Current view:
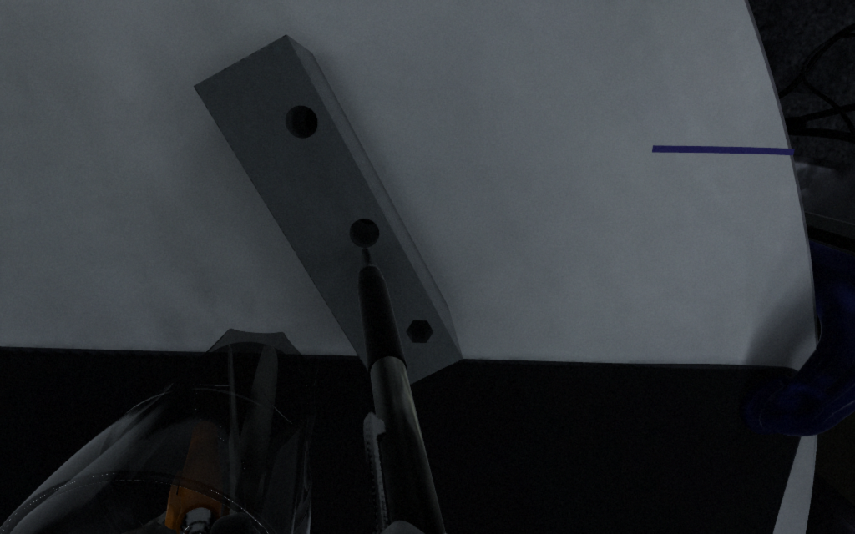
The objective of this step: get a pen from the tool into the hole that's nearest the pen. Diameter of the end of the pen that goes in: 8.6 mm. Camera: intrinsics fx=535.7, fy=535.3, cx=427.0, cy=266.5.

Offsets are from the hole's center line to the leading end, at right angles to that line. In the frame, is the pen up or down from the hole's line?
It's down from the line in the frame.
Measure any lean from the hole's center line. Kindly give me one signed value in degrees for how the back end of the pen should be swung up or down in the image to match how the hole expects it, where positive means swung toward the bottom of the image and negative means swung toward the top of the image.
-9°
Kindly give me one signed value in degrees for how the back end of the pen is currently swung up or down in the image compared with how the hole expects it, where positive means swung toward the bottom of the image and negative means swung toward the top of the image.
+9°
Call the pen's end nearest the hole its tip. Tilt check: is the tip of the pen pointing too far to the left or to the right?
left
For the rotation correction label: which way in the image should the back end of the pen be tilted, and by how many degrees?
Left, 7°
